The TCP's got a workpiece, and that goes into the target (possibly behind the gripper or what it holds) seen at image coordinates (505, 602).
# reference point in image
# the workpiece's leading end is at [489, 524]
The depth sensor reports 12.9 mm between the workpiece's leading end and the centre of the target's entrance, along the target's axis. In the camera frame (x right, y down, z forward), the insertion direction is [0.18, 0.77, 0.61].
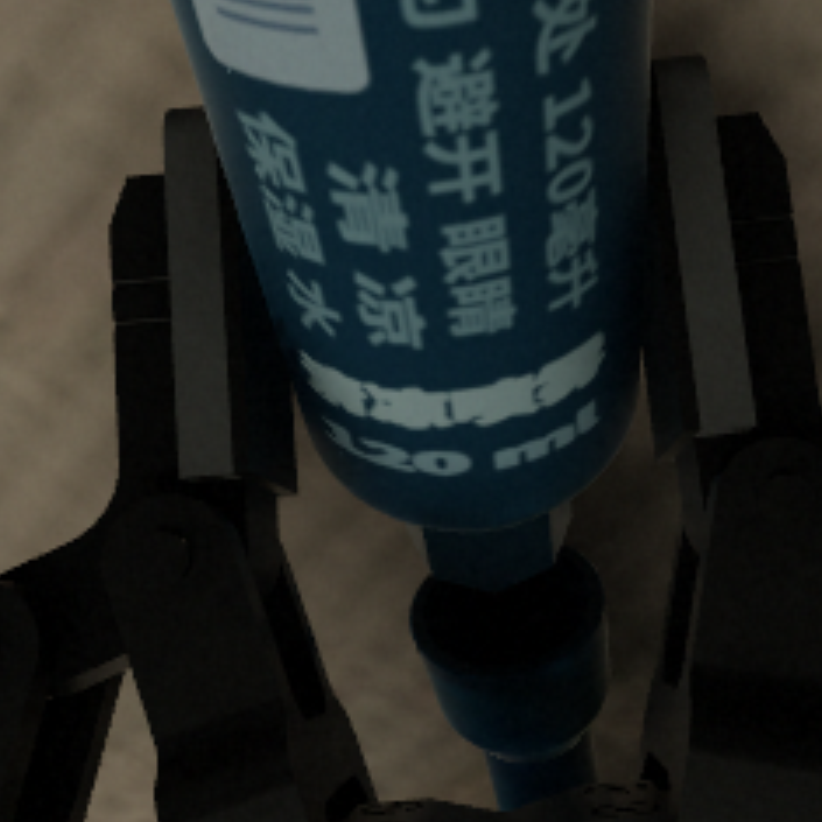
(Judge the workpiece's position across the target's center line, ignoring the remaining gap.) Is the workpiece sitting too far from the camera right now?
Yes
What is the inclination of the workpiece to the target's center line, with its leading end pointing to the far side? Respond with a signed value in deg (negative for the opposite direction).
+13.7
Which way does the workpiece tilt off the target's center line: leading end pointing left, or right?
left
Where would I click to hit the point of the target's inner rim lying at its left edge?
[423, 621]
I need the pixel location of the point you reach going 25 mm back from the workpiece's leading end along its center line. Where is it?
[472, 401]
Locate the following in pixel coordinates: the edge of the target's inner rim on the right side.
[588, 583]
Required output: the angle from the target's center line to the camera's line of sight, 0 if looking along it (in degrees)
45.5
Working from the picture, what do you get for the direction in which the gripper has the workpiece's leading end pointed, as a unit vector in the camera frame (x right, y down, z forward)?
[0.09, 0.62, 0.78]
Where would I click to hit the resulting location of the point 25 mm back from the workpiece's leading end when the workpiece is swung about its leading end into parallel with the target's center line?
[455, 372]
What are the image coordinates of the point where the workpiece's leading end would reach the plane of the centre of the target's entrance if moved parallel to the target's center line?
[504, 591]
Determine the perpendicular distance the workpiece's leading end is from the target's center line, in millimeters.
2
